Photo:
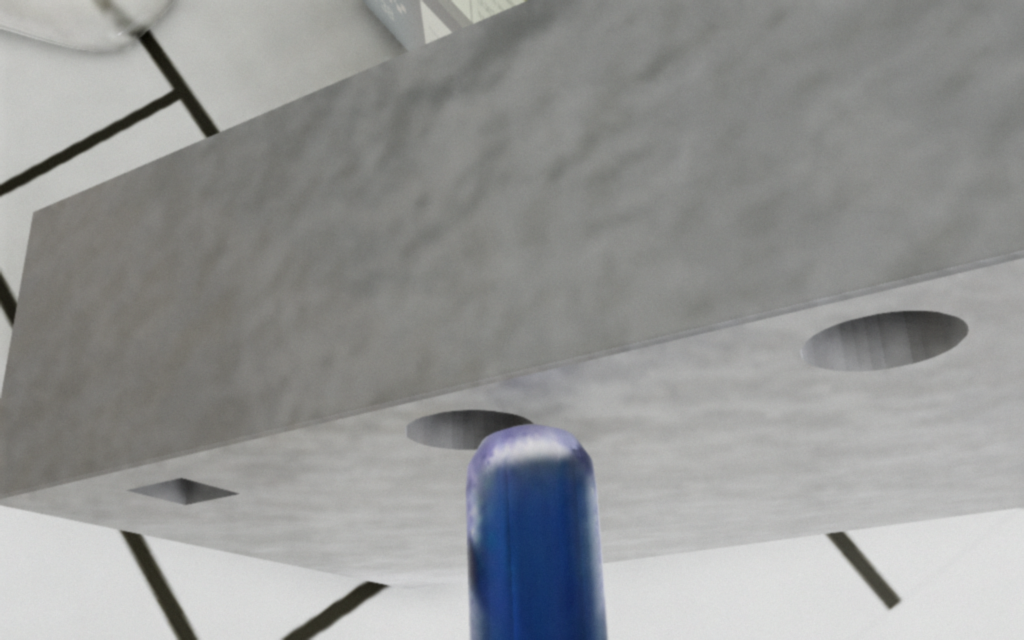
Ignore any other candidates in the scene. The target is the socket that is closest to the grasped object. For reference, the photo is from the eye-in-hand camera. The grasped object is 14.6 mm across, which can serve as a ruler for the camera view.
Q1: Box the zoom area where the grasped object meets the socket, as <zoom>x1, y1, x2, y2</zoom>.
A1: <zoom>230, 160, 710, 640</zoom>
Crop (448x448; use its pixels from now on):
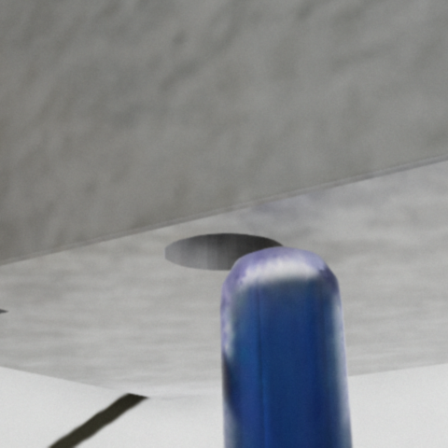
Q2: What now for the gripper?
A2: Swing the grasped object's tail end 4° away from the viewer, pivoting on its leading end. Shift the grasped object 6.9 mm to the left and 9.6 mm away from the viewer. Then guide it straight in.
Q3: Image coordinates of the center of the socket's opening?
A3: (224, 253)
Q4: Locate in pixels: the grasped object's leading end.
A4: (278, 255)
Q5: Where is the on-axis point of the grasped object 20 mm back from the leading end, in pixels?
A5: (286, 422)
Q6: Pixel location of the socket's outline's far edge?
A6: (226, 270)
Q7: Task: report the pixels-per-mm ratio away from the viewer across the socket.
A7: 2.3
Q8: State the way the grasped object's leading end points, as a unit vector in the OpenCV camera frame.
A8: [-0.04, -0.89, 0.46]
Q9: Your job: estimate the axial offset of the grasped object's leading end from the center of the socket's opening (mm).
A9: 3.5 mm
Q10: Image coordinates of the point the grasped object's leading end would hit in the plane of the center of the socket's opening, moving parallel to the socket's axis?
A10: (277, 228)
